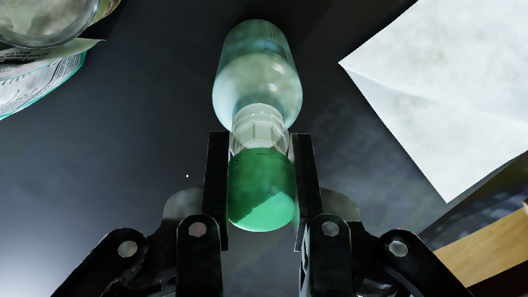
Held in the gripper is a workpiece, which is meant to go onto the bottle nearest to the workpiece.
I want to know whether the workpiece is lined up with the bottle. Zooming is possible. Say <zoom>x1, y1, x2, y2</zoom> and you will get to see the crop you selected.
<zoom>200, 120, 330, 250</zoom>
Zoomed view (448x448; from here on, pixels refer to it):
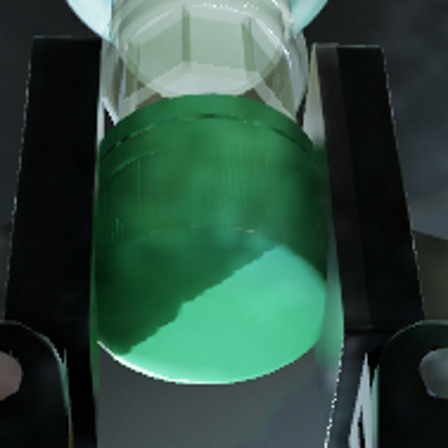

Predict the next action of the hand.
Tilt the workpiece's back end 14° towards the camera, pivoting on its leading end. Then push it straight on.
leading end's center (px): (204, 177)
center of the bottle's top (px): (205, 142)
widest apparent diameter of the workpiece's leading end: 233 px
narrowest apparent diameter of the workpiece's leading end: 161 px
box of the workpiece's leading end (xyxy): [88, 92, 320, 254]
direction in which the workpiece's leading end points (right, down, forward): [-0.03, -0.68, 0.73]
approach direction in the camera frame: [-0.03, -0.47, 0.88]
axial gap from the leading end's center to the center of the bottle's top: 6.4 mm
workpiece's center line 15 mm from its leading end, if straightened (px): (207, 257)
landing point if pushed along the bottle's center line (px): (203, 147)
